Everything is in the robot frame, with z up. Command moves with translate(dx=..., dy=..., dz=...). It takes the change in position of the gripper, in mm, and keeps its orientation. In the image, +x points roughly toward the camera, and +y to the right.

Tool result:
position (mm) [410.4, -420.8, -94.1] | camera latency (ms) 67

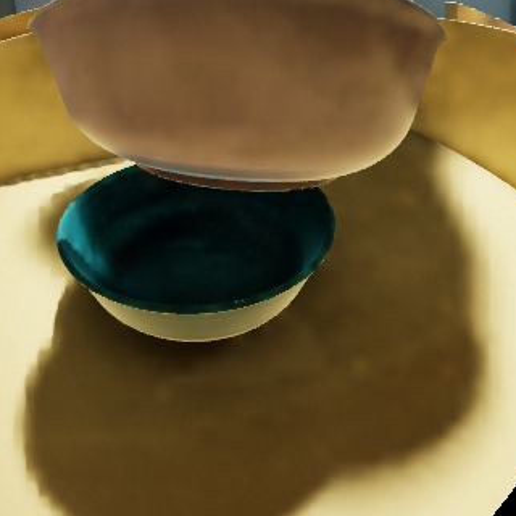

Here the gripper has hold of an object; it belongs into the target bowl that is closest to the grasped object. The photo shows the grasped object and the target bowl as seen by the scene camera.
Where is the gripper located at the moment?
[410.4, -420.8, -94.1]
